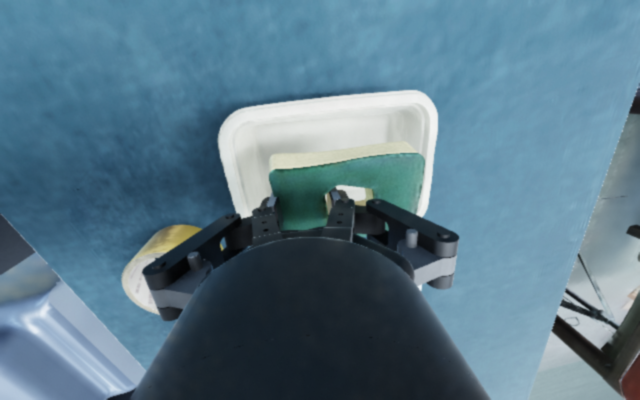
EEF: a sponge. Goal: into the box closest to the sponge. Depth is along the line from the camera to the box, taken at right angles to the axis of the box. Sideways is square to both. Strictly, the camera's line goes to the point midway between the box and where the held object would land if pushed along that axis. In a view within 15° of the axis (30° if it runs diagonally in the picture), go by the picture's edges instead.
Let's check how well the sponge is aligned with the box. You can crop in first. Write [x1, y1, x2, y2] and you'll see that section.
[120, 0, 510, 390]
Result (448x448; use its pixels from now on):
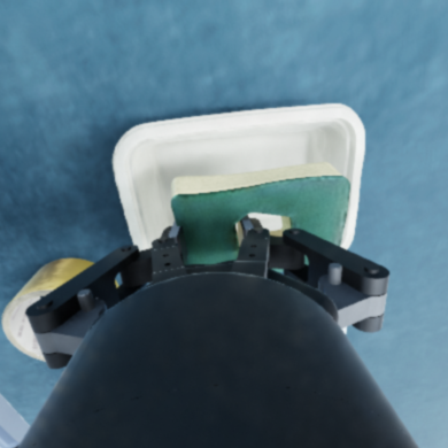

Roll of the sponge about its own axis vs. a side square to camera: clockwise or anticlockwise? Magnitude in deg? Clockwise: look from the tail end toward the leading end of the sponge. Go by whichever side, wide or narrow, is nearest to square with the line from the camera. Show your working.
Across its leading end, its midline runs from (177, 223) to (326, 207)
Square to the camera, that would run from (182, 237) to (326, 193)
So it's rolled about 13° clockwise
Final answer: clockwise, 13°

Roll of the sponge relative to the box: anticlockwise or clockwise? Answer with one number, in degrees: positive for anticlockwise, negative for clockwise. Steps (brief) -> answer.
Across its leading end, its midline runs from (177, 223) to (326, 207)
Matched to the box, that would run from (177, 223) to (326, 208)
So it's rolled about 0°
Final answer: 0

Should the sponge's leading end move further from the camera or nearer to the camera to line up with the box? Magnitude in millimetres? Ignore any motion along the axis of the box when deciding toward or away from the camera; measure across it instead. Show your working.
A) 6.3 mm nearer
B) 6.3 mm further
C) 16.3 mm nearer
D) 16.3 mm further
Leading end at (252, 215), box at (247, 202)
Gap along the axis ≈ 12.6 mm
Pushed straight in, it lands at (249, 209)
Its miss has a component of 7.4 px further from the camera
Scale that way ≈ 1.18 px/mm
Offset = 7.4 / 1.18 = 6.3 mm
Final answer: A

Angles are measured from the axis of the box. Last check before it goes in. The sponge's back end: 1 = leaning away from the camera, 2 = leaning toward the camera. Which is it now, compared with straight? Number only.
1

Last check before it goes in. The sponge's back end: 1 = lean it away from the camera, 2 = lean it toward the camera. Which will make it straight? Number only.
2
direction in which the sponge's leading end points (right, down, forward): [-0.08, -0.54, 0.84]
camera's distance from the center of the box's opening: 21.5 cm
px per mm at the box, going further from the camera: 1.2
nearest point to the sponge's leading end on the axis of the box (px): (250, 208)
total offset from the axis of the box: 6.3 mm
